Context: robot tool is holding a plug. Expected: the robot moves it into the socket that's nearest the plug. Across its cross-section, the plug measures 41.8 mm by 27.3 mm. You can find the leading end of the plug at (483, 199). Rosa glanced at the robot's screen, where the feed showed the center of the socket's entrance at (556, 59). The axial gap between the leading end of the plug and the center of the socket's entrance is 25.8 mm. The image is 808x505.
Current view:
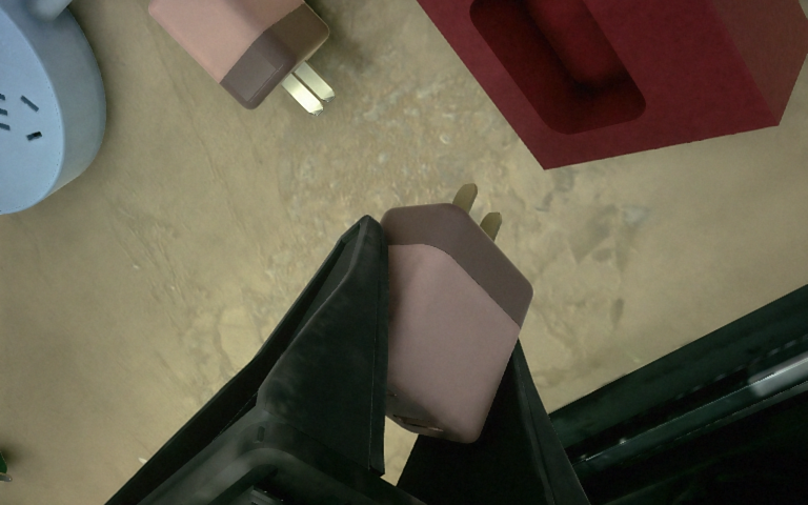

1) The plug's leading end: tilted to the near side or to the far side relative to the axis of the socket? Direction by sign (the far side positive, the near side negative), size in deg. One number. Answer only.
-1

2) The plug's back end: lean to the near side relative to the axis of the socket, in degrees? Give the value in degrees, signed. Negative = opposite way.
-1

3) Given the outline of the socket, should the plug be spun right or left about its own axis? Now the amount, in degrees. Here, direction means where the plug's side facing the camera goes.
left, 7°

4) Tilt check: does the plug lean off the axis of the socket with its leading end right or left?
left

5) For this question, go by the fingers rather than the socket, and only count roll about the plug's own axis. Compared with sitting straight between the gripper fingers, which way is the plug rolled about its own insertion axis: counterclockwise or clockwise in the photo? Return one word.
clockwise

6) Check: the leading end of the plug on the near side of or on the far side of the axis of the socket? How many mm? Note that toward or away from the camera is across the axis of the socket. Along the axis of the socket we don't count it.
far side, 31.7 mm

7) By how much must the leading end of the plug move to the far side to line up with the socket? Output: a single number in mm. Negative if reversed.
-31.7
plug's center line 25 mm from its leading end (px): (450, 276)
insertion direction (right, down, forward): [0.49, -0.75, 0.44]
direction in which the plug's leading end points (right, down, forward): [0.38, -0.82, 0.42]
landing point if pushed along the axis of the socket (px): (523, 135)
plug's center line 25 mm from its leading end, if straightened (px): (439, 269)
